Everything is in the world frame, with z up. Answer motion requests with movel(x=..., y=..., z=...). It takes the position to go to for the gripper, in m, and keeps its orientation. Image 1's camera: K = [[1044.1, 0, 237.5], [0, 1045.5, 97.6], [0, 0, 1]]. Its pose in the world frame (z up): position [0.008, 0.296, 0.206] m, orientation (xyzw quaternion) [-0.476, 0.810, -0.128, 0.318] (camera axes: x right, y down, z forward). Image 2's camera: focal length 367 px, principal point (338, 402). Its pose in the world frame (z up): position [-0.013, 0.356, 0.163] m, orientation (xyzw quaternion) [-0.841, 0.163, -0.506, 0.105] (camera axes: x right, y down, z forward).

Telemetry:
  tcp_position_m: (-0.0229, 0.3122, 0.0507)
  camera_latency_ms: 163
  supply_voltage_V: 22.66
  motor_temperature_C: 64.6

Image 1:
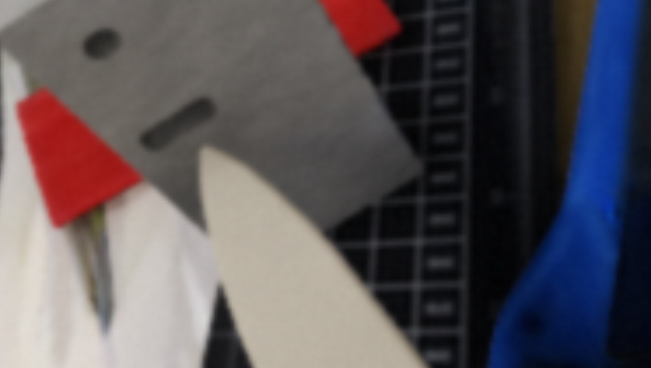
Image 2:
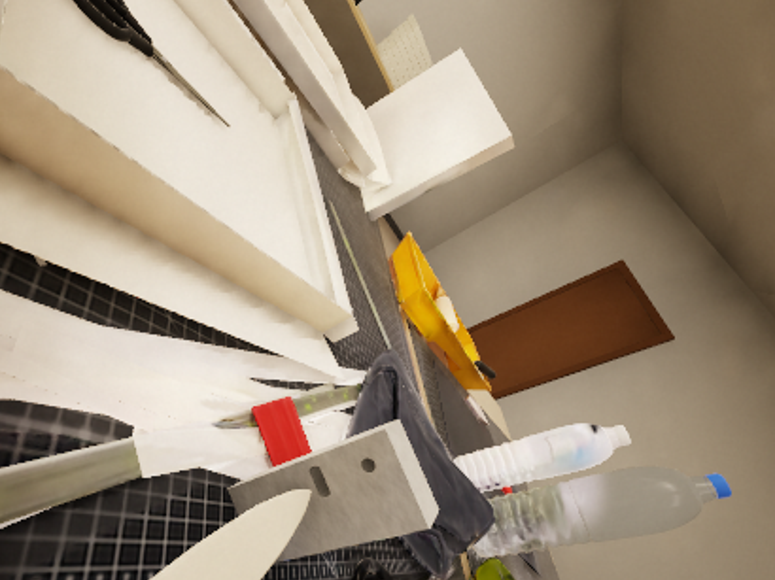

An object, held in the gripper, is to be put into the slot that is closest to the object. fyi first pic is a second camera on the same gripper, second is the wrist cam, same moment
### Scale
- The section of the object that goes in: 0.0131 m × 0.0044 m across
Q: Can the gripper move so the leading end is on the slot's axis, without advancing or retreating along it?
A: movel(x=-0.0229, y=0.3142, z=0.0556)
